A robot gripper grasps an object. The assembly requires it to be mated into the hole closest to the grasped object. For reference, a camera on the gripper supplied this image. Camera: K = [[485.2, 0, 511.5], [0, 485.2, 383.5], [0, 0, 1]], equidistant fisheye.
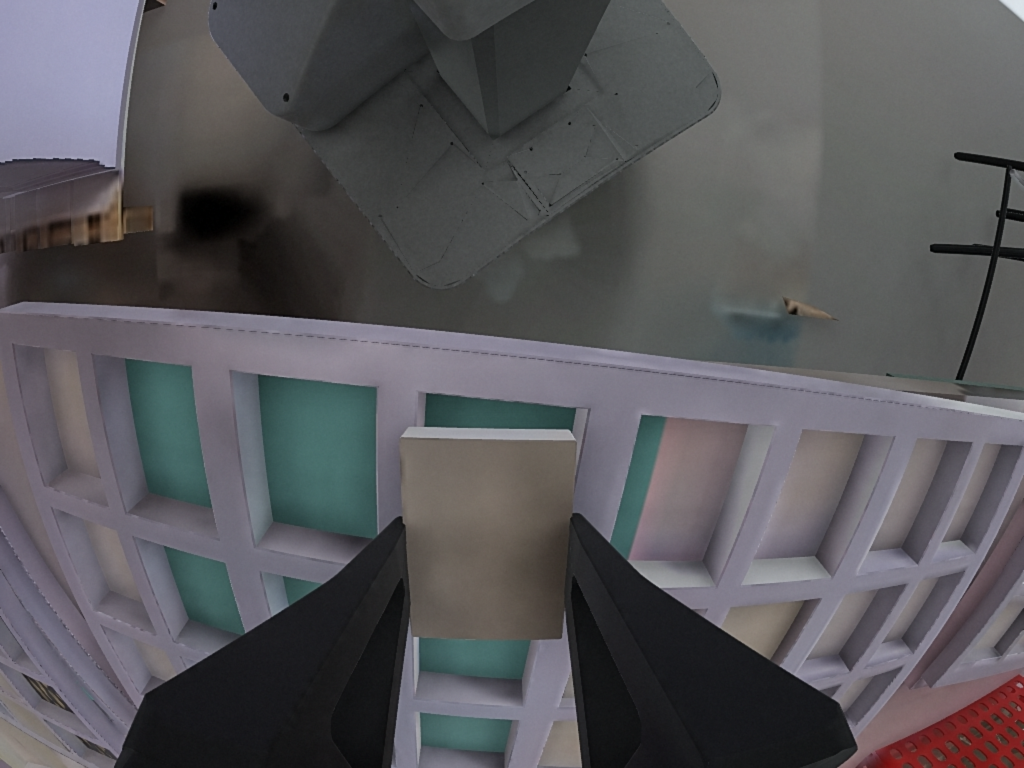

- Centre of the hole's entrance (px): (491,502)
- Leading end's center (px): (487,531)
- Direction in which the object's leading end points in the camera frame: [-0.03, -0.15, 0.99]
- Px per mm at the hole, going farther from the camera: 3.2
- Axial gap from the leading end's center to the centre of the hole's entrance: 9.6 mm
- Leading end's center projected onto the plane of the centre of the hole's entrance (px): (488,510)
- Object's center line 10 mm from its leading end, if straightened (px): (486,557)
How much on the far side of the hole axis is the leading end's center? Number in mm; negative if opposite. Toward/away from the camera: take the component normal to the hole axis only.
+2.7
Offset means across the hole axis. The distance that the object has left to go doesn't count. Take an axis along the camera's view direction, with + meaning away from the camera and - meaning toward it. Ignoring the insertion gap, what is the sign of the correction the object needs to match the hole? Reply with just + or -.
-
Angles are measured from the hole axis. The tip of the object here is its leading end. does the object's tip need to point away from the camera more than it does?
no
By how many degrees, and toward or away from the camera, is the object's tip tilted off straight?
10 degrees, away from the camera.
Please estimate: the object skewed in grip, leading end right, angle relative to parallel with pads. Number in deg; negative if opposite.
0
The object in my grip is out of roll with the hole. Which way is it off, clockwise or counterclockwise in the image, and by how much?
Counterclockwise, by 5°.
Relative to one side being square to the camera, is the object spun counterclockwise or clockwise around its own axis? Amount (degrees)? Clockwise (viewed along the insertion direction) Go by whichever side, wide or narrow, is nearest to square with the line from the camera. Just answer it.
Counterclockwise, 1°
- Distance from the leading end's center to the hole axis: 2.8 mm
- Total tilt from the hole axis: 10°
